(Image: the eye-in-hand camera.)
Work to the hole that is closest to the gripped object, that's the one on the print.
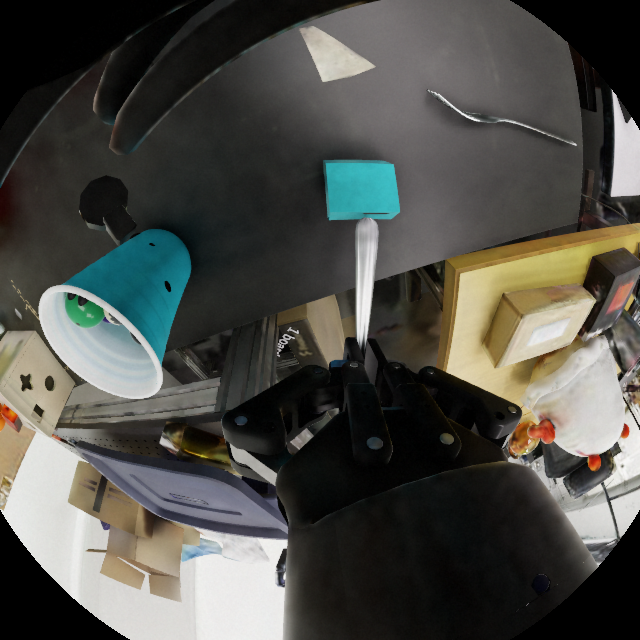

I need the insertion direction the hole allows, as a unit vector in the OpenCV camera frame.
[-0.07, -0.99, -0.13]

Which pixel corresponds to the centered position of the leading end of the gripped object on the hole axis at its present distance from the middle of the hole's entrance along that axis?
(376, 217)

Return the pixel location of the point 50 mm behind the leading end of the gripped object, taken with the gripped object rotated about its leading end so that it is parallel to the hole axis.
(373, 294)

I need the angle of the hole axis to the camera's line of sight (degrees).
75 deg

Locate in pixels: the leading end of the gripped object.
(367, 217)

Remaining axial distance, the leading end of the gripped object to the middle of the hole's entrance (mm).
2.5 mm

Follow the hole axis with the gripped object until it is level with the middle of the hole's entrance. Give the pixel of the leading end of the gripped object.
(367, 214)

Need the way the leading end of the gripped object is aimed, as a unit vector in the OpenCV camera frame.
[0.03, -0.99, -0.17]

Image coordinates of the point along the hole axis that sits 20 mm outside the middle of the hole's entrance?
(379, 243)

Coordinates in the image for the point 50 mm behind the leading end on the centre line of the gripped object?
(365, 294)

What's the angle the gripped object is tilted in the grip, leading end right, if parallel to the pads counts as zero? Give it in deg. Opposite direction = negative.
-1

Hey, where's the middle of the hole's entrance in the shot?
(376, 213)

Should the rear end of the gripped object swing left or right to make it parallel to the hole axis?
right

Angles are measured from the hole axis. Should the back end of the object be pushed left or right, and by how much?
Right, 6°
